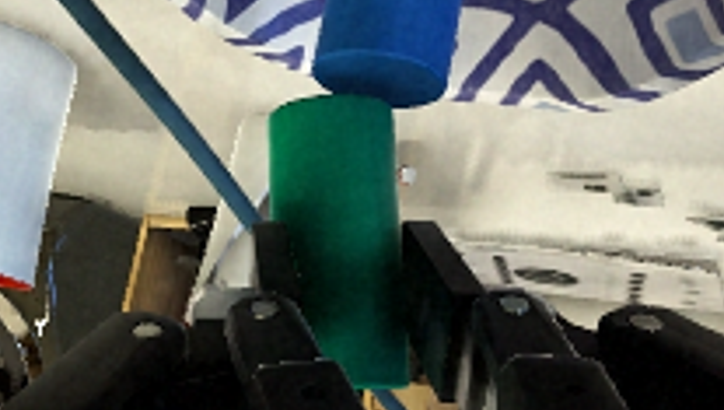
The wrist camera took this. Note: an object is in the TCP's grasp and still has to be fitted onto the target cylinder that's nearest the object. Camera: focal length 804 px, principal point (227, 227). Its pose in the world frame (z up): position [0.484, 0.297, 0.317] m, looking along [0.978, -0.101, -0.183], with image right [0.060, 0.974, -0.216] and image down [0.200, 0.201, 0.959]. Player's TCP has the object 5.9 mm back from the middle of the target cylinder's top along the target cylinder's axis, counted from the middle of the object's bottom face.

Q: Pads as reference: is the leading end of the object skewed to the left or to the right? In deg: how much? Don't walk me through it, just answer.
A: 0°
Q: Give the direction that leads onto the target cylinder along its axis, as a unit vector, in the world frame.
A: [0.00, 0.00, -1.00]
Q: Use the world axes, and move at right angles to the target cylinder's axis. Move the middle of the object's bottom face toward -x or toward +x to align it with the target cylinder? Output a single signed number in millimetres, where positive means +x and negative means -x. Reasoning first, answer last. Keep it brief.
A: Move to the right ≈ 8.9 mm, along [-0.02, 1.00, 0.00]
Move away from the viewer ≈ -8.1 mm, along [1.00, 0.02, 0.00]
x: 8.9 × -0.02 + -8.1 × 1.0 = -8.3 mm
Answer: -8.3
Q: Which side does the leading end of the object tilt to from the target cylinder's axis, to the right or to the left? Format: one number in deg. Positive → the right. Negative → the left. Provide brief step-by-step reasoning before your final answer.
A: Leading end at (329, 115)
50 mm back along its center line: (340, 338)
If it were straight, that would be at (284, 333)
The difference has a component of 55.6 px to the right
At about 4.72 px/mm, that's 55.6 / 4.72 = 11.8 mm
Its back end leans asin(11.8 / 50) = 14° that way, so its leading end points to the left
Answer: -14
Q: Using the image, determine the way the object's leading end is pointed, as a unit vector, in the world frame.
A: [0.00, -0.24, -0.97]
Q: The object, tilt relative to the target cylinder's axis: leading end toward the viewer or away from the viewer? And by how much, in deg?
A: 0°
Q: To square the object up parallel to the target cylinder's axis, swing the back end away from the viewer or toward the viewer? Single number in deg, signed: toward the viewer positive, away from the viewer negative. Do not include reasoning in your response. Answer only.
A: 0
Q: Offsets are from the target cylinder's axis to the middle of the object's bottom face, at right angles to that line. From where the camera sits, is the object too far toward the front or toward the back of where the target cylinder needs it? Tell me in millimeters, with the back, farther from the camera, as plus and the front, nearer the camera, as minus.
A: +8.1 mm
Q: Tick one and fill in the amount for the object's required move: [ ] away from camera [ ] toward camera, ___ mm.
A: Toward camera, 8.1 mm
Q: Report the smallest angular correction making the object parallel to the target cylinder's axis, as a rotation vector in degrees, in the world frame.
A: [14, 0, 0]
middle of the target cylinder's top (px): (377, 84)
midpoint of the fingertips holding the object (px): (337, 263)
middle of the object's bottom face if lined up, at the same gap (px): (372, 109)
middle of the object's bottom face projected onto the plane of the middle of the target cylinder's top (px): (334, 90)
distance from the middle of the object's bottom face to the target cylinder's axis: 12.0 mm
